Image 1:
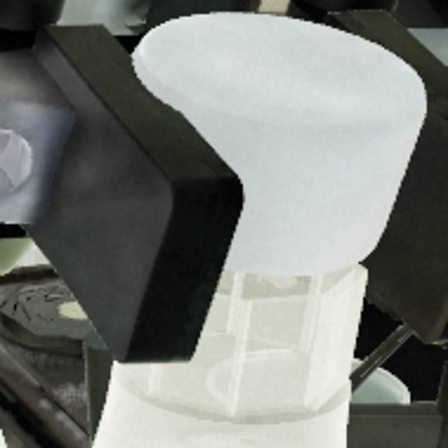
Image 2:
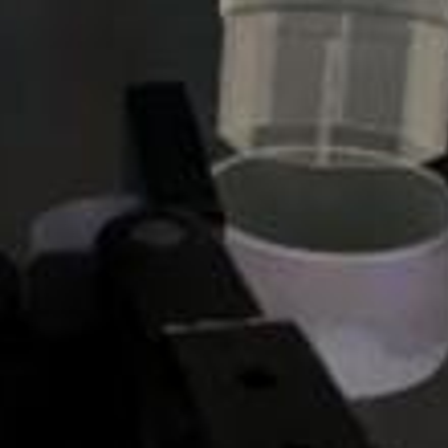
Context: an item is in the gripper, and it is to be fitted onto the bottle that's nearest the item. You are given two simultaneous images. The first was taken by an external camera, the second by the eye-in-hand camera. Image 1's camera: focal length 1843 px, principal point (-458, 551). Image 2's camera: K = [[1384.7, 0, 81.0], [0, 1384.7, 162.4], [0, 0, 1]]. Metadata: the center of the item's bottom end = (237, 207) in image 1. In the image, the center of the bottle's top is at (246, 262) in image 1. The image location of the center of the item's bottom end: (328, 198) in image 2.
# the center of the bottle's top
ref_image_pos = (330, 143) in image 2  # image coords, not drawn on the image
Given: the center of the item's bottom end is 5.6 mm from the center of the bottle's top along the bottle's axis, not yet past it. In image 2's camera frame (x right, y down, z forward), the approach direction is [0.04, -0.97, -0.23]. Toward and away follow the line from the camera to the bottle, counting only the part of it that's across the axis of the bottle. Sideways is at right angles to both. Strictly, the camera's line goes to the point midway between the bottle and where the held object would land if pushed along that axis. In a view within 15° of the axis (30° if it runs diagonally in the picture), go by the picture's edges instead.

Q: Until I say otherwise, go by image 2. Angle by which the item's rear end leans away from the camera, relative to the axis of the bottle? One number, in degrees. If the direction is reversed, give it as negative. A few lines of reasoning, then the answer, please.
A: Leading end at (328, 198)
10 mm back along its center line: (322, 278)
If it were straight, that would be at (320, 284)
The difference has a component of 4.9 px further from the camera
At about 2.67 px/mm, that's 4.9 / 2.67 = 1.8 mm
Its rear end leans asin(1.8 / 10) = 10° that way, so its leading end points nearer to the camera
Answer: +10

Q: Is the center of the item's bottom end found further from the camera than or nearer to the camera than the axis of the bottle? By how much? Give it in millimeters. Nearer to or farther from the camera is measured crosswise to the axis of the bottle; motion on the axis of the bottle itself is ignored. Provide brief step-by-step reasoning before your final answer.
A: Image 2: leading end at (328, 198), bottle at (330, 143)
Image 1: leading end at (237, 207), bottle at (246, 262)
Let g be the gap along the axis, d the offset away from image 2's camera, and s the offset to the right in image 2
s ≈ 0.3 mm
In image 2 it looks 6.0 mm out along the axis: 0.98 g - 0.2 d = 6.0
In image 1 it looks -1.8 mm across the axis (right is positive): 0.7 d + 0.71 s = -1.8
Solving: g = 5.5 mm, d = -2.9 mm
Answer: Nearer, 2.9 mm
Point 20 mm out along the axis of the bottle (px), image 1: (272, 85)
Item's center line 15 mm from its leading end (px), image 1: (275, 81)
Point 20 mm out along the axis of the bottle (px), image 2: (315, 313)
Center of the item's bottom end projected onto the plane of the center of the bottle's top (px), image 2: (332, 148)
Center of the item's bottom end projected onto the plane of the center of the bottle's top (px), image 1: (231, 254)

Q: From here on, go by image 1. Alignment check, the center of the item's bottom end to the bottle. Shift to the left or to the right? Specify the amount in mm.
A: Right, 1.8 mm

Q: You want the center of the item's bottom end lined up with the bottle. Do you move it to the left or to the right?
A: Right
